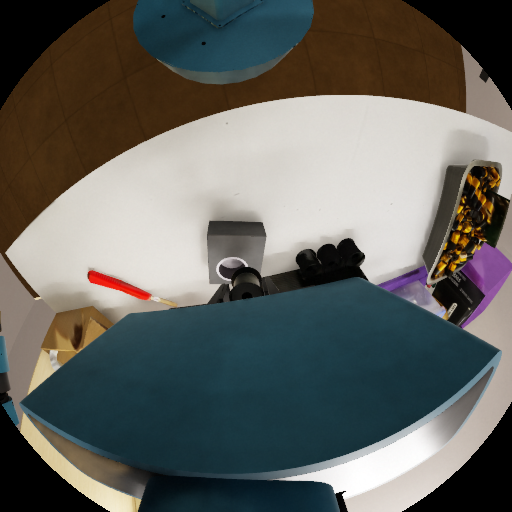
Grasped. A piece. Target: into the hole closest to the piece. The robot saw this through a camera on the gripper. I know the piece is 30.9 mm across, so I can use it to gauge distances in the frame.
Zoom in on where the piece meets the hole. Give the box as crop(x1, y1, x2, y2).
crop(180, 220, 290, 330)
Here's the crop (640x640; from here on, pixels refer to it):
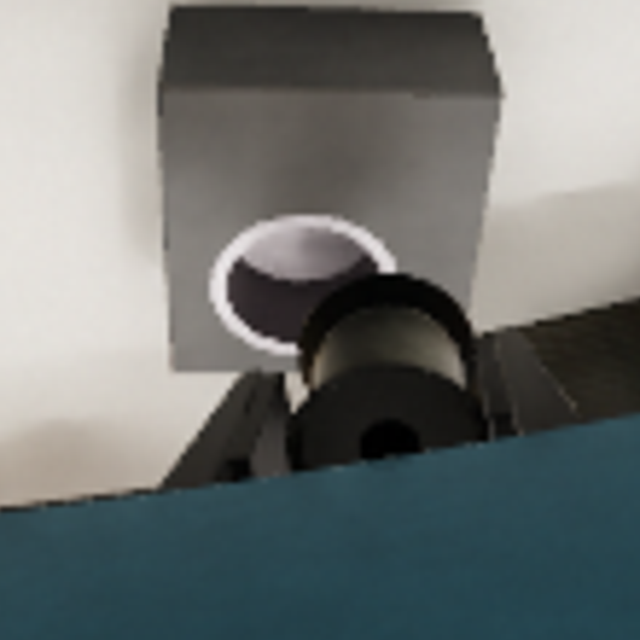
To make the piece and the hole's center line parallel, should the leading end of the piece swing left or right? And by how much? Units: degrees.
Left, 3 degrees
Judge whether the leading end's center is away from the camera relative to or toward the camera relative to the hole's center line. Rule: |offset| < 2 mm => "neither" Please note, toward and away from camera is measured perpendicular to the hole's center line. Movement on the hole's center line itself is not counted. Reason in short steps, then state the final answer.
Leading end at (387, 355), hole at (305, 289)
Gap along the axis ≈ 31.5 mm
Pushed straight in, it lands at (374, 239)
Its miss has a component of 44.8 px toward the camera
Scale that way ≈ 3.87 px/mm
Offset = 44.8 / 3.87 = 11.6 mm
Answer: Toward
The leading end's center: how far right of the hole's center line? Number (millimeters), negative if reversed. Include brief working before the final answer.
Leading end at (387, 355), hole at (305, 289)
Gap along the axis ≈ 31.5 mm
Pushed straight in, it lands at (374, 239)
Its miss has a component of 72.9 px right
Scale that way ≈ 5.11 px/mm
Offset = 72.9 / 5.11 = 14.3 mm
Answer: 14.3
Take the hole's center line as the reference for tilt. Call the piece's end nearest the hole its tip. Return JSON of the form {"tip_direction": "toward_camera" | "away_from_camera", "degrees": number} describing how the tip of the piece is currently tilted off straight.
{"tip_direction": "away_from_camera", "degrees": 19}
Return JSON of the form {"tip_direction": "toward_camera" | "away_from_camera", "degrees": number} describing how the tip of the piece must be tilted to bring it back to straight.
{"tip_direction": "toward_camera", "degrees": 19}
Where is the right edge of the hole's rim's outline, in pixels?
(384, 283)
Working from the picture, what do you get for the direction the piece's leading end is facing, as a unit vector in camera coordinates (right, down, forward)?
[-0.05, -0.33, 0.94]
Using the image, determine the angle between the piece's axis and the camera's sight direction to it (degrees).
26 degrees
